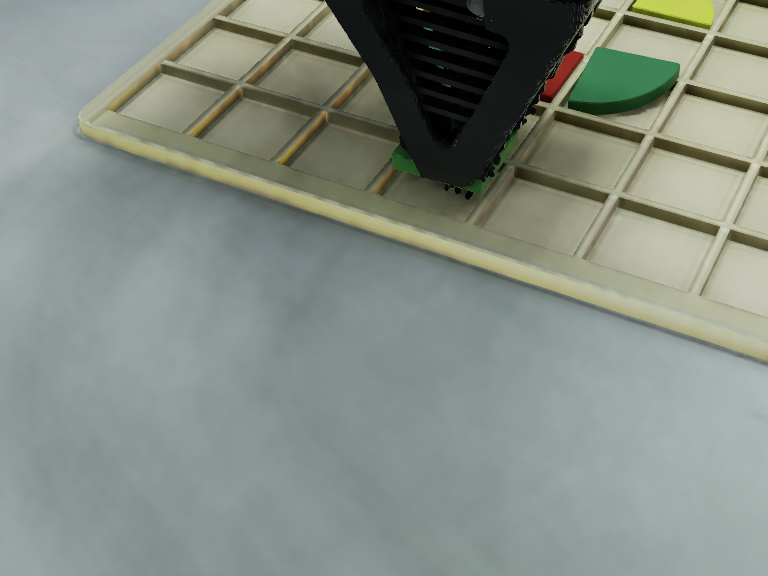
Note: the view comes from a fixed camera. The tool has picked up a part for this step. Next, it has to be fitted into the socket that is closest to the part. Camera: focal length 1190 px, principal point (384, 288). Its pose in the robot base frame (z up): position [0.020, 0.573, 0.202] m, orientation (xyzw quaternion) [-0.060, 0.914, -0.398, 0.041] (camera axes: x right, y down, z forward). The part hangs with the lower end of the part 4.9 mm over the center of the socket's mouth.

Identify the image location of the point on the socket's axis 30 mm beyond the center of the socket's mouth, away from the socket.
(440, 83)
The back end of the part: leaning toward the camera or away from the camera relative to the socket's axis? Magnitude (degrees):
0 deg
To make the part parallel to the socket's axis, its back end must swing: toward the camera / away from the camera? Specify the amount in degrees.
0 deg
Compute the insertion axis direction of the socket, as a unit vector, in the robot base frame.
[0.00, 0.00, -1.00]
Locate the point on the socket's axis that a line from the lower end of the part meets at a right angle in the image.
(439, 163)
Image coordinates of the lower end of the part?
(455, 154)
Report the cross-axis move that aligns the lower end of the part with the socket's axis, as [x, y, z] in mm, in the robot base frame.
[3.8, 4.5, 0.0]
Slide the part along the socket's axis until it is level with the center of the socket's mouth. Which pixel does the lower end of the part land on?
(455, 169)
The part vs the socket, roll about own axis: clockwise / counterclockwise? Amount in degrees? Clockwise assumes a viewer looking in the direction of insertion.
counterclockwise, 1 deg
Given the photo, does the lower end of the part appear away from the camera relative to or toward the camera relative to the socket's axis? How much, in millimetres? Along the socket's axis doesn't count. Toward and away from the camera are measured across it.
away, 4 mm
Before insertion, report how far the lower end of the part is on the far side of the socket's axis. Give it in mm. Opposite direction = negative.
4
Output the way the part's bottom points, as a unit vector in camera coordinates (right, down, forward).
[0.00, 0.73, 0.68]
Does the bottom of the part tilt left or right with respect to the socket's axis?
left
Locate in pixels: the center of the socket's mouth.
(439, 178)
